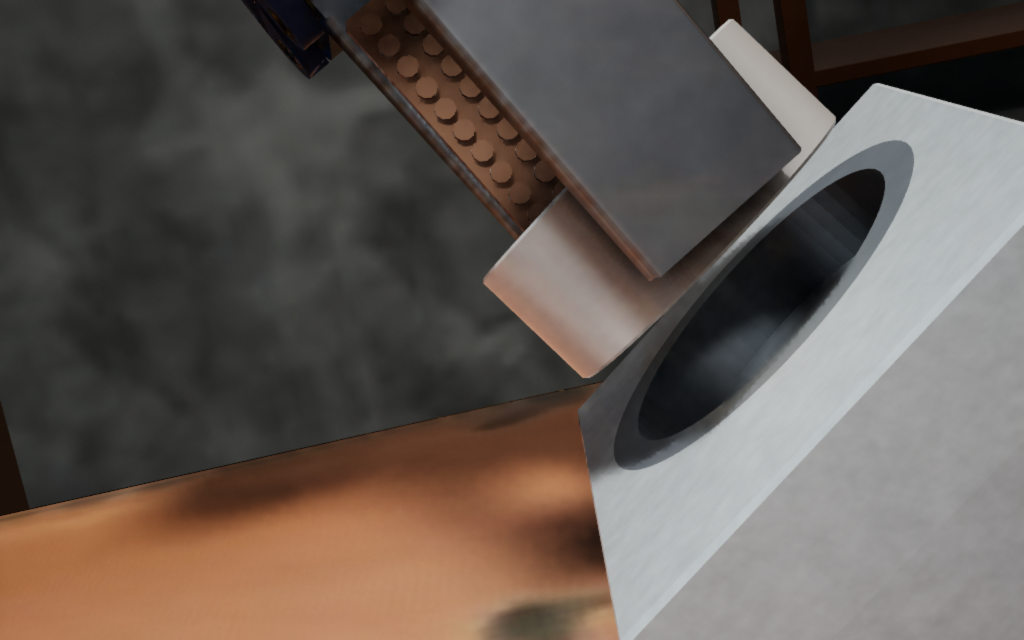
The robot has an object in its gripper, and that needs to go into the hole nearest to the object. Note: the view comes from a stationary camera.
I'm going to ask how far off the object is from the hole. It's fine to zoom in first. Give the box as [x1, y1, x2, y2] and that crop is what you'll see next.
[454, 60, 1024, 630]
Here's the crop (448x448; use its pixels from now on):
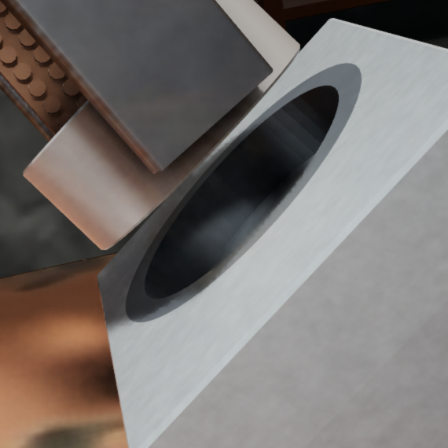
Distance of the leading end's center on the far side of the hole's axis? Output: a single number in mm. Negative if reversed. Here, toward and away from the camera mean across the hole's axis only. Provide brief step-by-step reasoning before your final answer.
Leading end at (200, 149), hole at (237, 190)
Gap along the axis ≈ 11.0 mm
Pushed straight in, it lands at (249, 192)
Its miss has a component of 10.4 px nearer to the camera
Scale that way ≈ 1.53 px/mm
Offset = 10.4 / 1.53 = 6.8 mm
=> -6.8
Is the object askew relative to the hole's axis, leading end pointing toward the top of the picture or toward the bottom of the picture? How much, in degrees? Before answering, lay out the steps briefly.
Leading end at (200, 149)
10 mm back along its center line: (155, 106)
If it were straight, that would be at (154, 109)
The difference has a component of 2.6 px toward the top of the picture
At about 6.22 px/mm, that's 2.6 / 6.22 = 0.4 mm
Its back end leans asin(0.4 / 10) = 2° that way, so its leading end points toward the bottom of the picture
=> down, 2°
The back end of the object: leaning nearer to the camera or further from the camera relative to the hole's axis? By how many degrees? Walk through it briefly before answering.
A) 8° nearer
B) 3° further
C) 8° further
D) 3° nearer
If it were straight, the object would be seen about 78° from end-on
It's seen about 86° from end-on
Its back end leans 86 - 78 = 8° further from the camera, so its leading end points nearer to the camera
=> C
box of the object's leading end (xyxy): [102, 46, 301, 251]
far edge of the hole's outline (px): (214, 170)
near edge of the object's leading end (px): (209, 155)
